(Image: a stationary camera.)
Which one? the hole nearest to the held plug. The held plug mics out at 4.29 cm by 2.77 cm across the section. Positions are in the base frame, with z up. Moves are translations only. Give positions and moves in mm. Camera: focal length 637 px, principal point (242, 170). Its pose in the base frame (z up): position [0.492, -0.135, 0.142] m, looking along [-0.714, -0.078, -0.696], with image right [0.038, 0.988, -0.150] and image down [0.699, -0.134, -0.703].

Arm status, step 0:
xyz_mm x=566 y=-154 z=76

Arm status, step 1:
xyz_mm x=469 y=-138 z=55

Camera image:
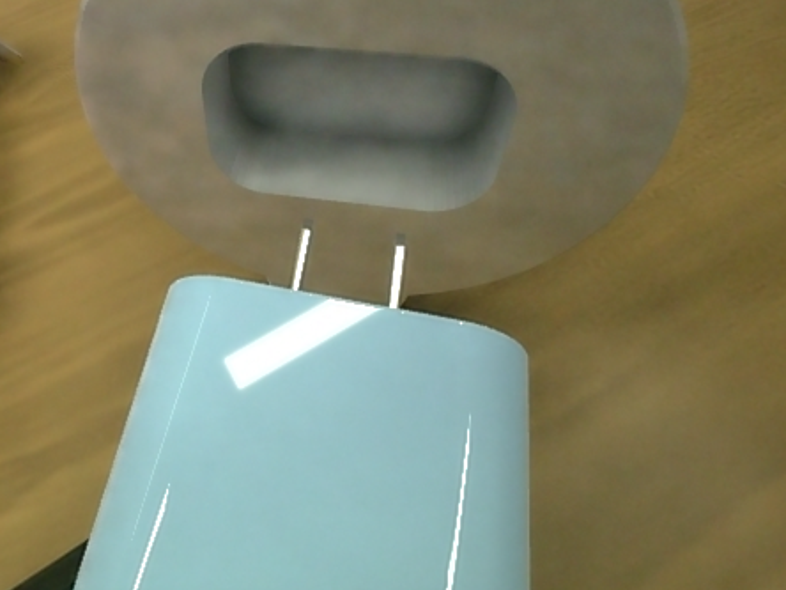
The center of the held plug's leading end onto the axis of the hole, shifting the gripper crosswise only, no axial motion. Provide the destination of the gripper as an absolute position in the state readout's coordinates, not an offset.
x=468 y=-140 z=55

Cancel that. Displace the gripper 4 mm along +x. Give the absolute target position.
x=473 y=-138 z=55

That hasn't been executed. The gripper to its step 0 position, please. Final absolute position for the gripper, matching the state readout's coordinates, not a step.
x=566 y=-154 z=76
